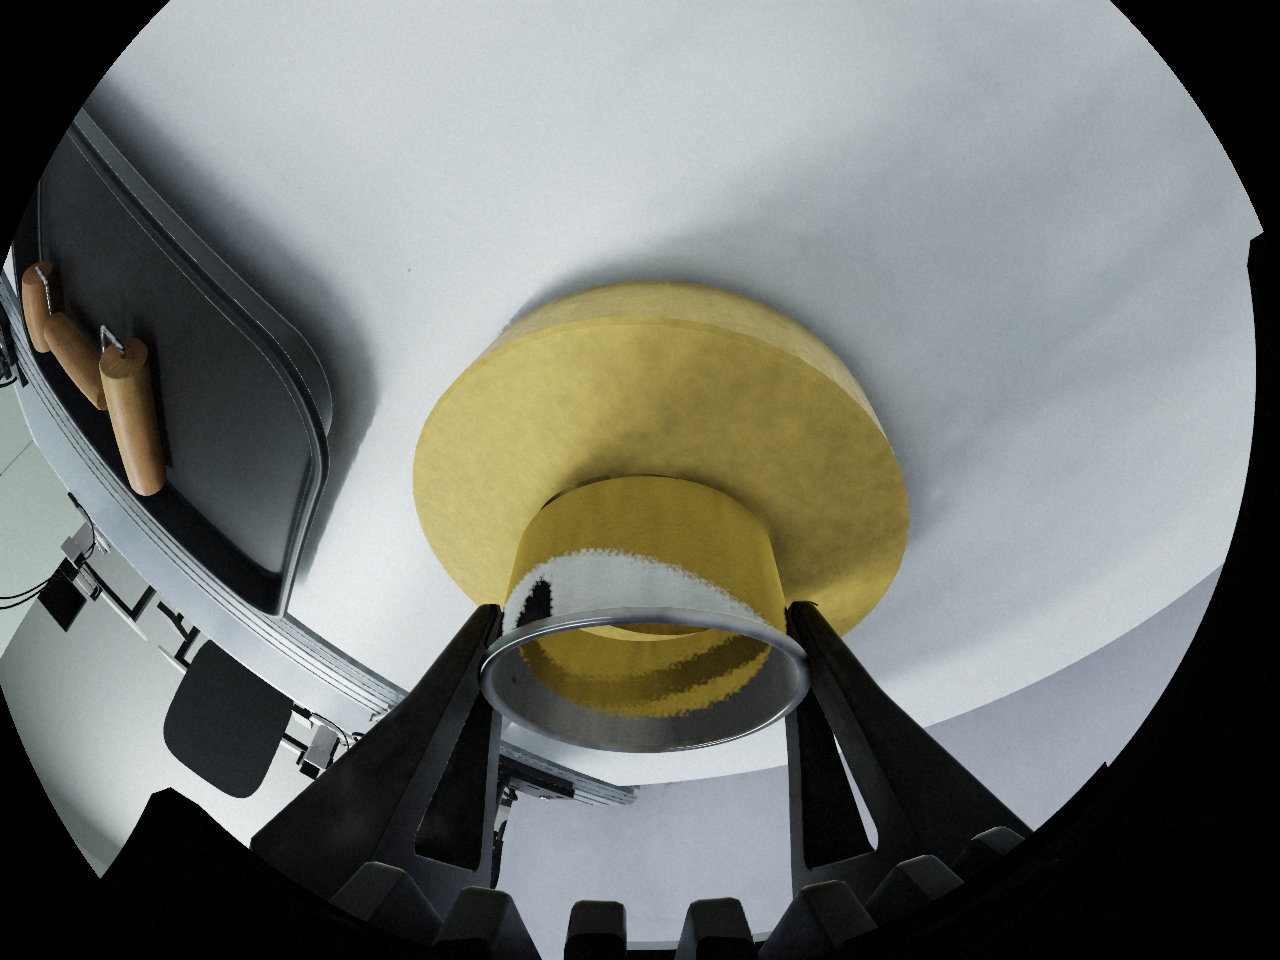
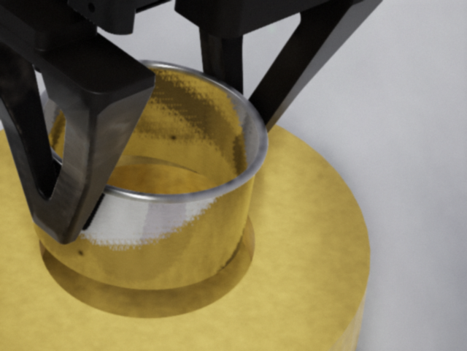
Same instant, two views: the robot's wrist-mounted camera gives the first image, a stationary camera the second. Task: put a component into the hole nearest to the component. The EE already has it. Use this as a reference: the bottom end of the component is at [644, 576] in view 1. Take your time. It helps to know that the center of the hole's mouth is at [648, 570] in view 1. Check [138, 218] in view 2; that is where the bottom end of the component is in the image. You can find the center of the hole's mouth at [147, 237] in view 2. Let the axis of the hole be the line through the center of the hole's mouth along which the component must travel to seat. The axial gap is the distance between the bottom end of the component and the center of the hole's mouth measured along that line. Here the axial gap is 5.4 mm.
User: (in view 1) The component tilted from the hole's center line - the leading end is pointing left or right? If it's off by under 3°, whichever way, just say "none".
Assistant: left
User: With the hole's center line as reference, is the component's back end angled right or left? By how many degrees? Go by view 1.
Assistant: right, 8°
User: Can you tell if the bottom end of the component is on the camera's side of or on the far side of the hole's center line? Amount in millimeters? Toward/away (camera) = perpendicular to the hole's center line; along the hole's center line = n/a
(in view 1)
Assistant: camera's side, 4 mm
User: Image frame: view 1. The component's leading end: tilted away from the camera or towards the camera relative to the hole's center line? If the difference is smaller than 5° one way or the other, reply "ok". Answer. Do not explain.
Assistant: ok
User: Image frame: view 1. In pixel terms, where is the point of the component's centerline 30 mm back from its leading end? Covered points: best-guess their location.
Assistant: [645, 682]
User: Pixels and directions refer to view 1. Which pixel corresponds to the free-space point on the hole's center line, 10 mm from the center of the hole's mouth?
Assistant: [643, 600]
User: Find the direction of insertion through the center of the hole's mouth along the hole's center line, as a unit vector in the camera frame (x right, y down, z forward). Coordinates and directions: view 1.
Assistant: [0.14, -0.63, 0.76]
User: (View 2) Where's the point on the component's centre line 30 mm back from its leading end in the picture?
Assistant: [149, 140]
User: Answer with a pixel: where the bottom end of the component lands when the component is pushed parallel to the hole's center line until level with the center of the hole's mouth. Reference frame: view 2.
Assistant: [138, 231]
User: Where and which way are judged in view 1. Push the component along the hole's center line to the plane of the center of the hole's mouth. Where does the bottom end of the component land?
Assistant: [647, 560]
